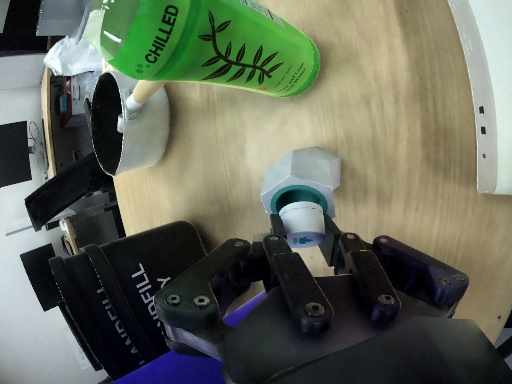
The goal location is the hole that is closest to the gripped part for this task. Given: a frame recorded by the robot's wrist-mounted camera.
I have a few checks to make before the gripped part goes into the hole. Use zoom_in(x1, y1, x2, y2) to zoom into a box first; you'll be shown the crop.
zoom_in(250, 160, 350, 260)
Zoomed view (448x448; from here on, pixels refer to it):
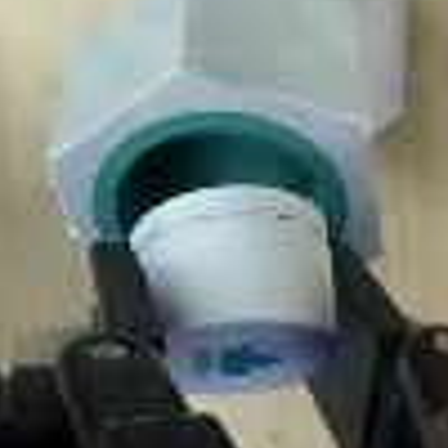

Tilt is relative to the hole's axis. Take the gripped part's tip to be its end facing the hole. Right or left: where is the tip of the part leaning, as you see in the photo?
left

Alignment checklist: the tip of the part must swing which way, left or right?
right

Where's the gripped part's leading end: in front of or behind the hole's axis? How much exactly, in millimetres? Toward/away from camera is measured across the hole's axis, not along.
In front, 3 mm

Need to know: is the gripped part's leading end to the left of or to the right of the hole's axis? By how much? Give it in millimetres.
Right, 2 mm

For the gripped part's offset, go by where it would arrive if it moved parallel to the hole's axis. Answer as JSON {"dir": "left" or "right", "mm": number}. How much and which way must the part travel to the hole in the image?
{"dir": "left", "mm": 2}

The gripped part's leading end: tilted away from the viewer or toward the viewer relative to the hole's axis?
Toward

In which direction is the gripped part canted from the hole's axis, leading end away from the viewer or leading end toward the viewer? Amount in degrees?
Toward, 16 degrees
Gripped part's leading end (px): (228, 235)
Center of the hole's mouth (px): (219, 212)
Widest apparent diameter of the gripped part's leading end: 194 px
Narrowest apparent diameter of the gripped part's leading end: 93 px
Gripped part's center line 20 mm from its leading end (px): (237, 357)
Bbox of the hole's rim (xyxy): [115, 131, 324, 283]
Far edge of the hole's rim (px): (215, 283)
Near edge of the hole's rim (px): (223, 130)
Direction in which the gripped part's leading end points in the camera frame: [0.02, -0.83, 0.55]
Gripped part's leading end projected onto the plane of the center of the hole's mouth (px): (229, 199)
